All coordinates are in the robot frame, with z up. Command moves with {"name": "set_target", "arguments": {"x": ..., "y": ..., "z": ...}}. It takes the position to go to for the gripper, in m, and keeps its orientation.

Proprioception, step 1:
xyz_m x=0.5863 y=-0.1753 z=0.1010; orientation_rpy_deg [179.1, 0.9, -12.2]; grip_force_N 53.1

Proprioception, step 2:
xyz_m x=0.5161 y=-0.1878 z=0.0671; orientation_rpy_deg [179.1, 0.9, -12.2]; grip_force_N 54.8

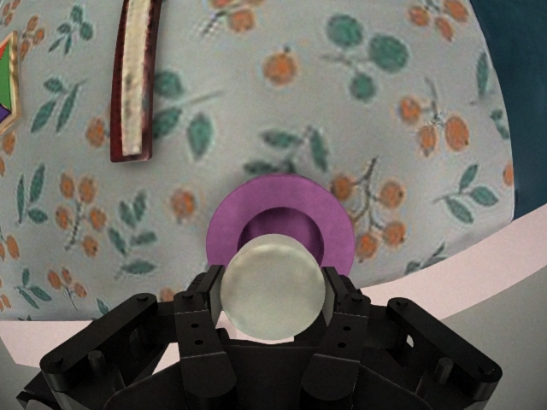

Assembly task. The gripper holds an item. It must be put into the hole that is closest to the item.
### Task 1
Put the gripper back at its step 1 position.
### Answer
{"name": "set_target", "arguments": {"x": 0.5863, "y": -0.1753, "z": 0.1010}}
